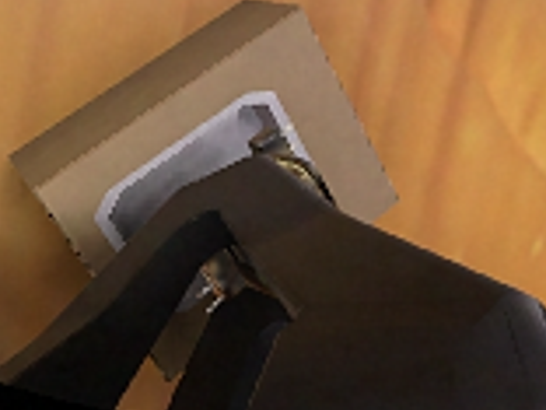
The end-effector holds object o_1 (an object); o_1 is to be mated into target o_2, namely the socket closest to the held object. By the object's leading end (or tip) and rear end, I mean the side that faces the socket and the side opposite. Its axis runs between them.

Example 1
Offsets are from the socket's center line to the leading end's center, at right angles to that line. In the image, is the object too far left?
Yes
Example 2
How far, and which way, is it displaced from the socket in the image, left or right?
1 mm left
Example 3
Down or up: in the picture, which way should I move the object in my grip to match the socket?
down
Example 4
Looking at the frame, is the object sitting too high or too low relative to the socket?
Too high
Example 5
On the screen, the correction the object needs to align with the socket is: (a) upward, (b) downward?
(b) downward
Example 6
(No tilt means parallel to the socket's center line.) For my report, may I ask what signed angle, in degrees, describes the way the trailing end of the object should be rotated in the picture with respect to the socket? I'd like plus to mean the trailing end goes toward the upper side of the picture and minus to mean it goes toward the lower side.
-5°
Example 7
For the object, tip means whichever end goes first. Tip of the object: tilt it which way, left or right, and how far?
8° to the right
